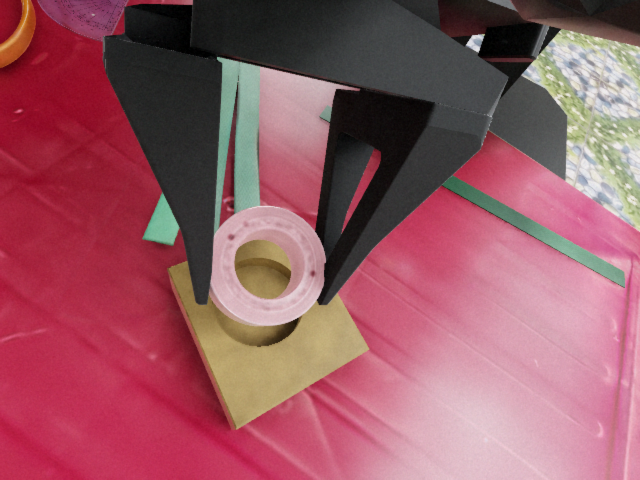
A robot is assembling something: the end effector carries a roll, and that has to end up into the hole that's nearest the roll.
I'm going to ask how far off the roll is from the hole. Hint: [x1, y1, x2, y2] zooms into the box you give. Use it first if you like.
[160, 180, 350, 370]
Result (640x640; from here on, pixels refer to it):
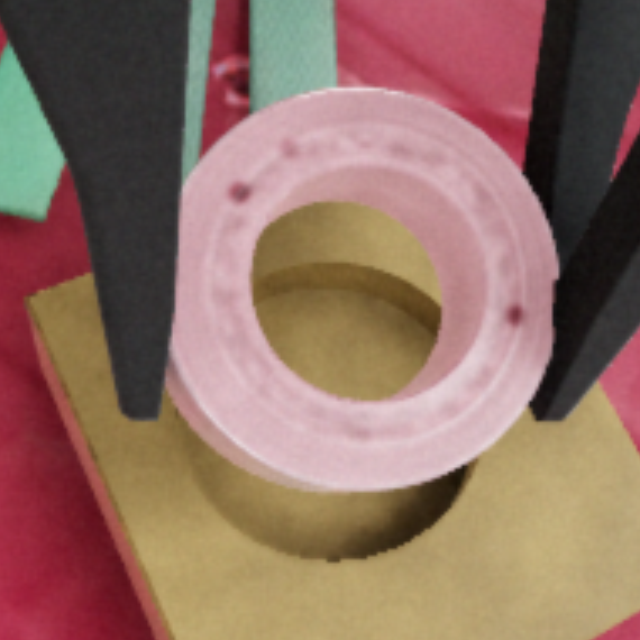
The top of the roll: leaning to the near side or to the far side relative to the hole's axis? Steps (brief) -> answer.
Leading end at (338, 304)
10 mm back along its center line: (357, 290)
If it were straight, that would be at (350, 269)
The difference has a component of 16.7 px to the near side
At about 8.63 px/mm, that's 16.7 / 8.63 = 1.9 mm
Its top leans asin(1.9 / 10) = 11° that way, so its leading end points to the far side
Final answer: near side
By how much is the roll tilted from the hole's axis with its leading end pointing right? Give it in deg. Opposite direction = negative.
-9
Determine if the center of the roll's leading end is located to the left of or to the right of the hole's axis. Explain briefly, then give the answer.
Leading end at (338, 304), hole at (336, 402)
Gap along the axis ≈ 33.5 mm
Pushed straight in, it lands at (309, 397)
Its miss has a component of 27.3 px left
Scale that way ≈ 7.35 px/mm
Offset = 27.3 / 7.35 = 3.7 mm
Final answer: left
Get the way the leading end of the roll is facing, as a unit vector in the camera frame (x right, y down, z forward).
[-0.35, 0.23, 0.91]
